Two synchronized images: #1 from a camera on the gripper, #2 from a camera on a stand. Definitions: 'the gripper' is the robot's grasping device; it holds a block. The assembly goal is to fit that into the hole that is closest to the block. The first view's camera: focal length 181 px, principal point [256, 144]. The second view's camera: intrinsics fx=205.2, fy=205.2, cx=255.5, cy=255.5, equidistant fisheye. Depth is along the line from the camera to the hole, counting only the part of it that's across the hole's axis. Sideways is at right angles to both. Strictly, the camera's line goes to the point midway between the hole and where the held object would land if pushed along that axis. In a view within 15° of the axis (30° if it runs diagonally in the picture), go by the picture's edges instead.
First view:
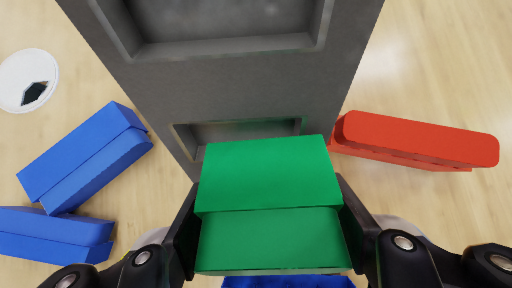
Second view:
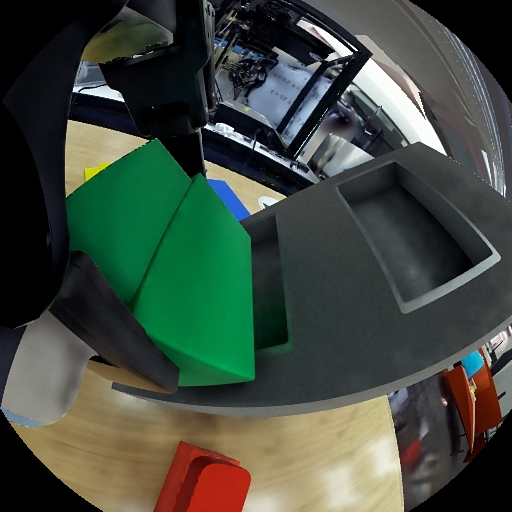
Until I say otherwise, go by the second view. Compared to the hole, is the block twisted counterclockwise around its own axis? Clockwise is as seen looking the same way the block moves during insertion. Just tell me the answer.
yes

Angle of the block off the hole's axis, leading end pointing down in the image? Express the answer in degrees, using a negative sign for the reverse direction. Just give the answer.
1
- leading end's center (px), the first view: [265, 155]
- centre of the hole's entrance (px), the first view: [240, 142]
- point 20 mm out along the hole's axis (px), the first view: [239, 172]
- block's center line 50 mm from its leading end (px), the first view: [270, 249]
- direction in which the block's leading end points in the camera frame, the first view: [-0.01, -0.78, 0.63]
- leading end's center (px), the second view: [218, 304]
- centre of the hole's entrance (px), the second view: [242, 276]
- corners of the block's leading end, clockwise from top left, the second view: [200, 262], [251, 236], [255, 380], [179, 386]
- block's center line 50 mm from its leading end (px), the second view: [113, 210]
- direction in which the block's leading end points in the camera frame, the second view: [0.50, 0.62, 0.60]
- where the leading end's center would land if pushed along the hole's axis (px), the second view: [224, 309]
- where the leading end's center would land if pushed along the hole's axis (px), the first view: [264, 149]
